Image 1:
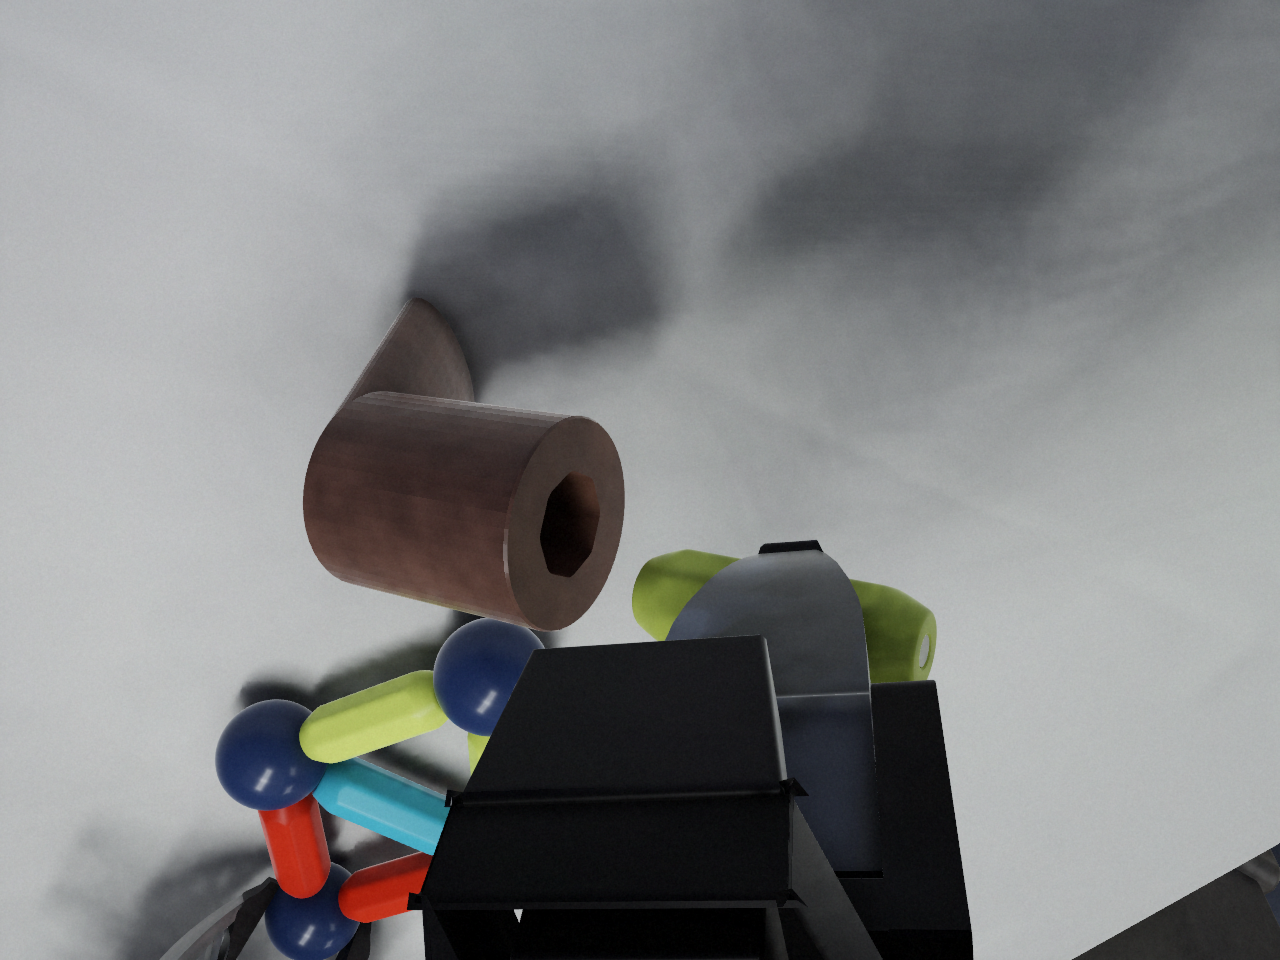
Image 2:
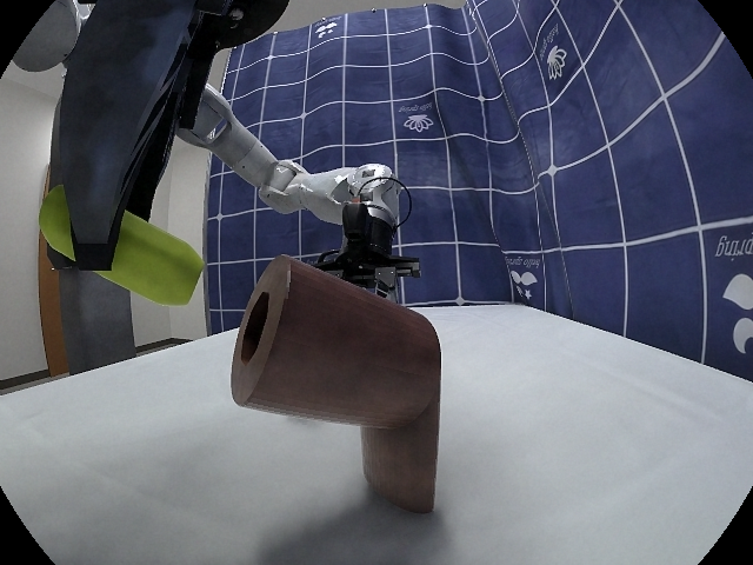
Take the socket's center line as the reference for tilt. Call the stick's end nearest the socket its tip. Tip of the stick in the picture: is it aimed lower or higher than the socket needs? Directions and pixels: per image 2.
lower
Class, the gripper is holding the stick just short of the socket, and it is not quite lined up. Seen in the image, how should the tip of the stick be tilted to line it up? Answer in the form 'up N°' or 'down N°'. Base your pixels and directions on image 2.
up 2.7°
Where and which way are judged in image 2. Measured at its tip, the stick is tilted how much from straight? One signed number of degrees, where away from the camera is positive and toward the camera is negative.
+2.8°
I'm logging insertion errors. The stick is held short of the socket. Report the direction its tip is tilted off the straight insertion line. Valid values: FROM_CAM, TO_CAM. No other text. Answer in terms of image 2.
FROM_CAM
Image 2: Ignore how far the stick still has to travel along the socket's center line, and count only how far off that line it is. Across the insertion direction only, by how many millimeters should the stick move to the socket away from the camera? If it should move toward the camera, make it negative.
-8.1 mm
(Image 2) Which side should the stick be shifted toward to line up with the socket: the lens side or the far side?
the lens side
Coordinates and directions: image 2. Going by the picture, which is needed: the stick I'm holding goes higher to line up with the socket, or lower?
lower
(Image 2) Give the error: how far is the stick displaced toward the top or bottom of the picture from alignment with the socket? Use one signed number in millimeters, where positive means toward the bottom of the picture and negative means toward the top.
-5.5 mm
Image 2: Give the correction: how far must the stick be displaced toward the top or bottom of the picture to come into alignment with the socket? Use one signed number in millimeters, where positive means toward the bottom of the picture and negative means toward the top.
+5.5 mm
